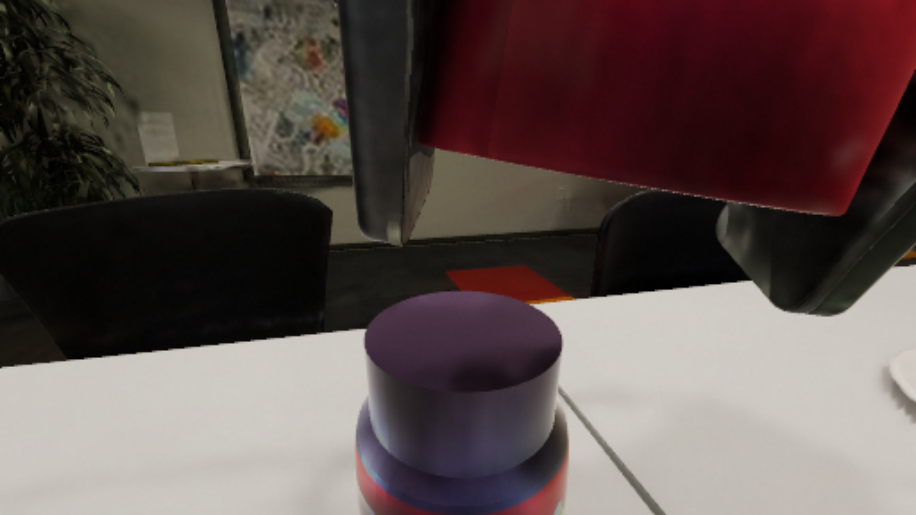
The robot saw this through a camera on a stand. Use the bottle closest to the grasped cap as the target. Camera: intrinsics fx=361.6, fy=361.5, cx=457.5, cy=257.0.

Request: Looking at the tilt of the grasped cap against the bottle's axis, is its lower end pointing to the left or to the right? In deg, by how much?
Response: Left, 8 degrees
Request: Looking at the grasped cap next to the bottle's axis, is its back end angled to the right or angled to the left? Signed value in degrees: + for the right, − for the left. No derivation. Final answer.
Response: +8
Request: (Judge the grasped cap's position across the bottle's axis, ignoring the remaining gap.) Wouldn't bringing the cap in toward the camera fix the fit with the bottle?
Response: No
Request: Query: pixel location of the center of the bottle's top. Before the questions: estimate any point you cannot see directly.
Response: (463, 329)
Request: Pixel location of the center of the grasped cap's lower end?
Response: (599, 172)
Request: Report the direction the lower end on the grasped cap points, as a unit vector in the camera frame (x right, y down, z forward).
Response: [-0.16, 0.94, 0.31]
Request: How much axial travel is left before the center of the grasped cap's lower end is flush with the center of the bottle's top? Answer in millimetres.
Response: 34.7 mm
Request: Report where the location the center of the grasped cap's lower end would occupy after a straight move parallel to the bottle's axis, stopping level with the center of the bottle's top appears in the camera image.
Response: (573, 379)
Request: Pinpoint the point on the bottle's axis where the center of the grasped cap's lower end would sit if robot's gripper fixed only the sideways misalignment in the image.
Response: (465, 164)
